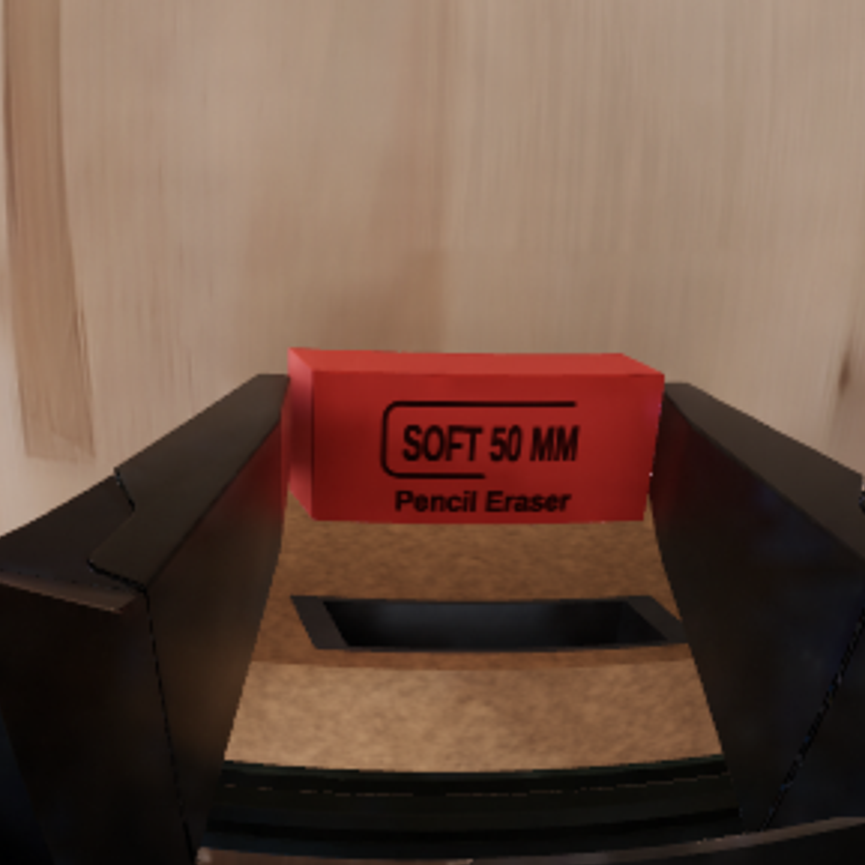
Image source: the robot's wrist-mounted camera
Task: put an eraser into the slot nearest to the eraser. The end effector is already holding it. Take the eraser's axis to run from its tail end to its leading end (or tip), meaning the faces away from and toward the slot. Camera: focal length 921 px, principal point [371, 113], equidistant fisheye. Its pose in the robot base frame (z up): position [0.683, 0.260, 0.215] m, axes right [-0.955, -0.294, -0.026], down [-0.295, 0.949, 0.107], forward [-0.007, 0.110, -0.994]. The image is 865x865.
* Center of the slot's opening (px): [493, 625]
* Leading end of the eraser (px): [464, 510]
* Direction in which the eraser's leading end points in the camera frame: [-0.03, 0.99, 0.13]
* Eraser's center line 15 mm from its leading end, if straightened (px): [472, 402]
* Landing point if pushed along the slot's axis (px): [452, 640]
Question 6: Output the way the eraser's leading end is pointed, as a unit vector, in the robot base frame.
[-0.27, 0.96, -0.02]
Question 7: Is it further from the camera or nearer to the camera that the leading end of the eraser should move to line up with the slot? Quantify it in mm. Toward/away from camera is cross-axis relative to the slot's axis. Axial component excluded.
4.1 mm further
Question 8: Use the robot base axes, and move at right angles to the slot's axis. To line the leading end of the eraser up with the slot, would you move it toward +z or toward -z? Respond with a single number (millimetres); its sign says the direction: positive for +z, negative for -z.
-3.4
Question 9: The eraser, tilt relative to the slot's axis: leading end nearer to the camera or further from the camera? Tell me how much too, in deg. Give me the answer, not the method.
1 deg further
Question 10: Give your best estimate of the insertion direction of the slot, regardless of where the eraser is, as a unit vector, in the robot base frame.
[-0.27, 0.96, 0.00]
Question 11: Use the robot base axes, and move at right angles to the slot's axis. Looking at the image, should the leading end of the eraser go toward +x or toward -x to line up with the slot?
-x
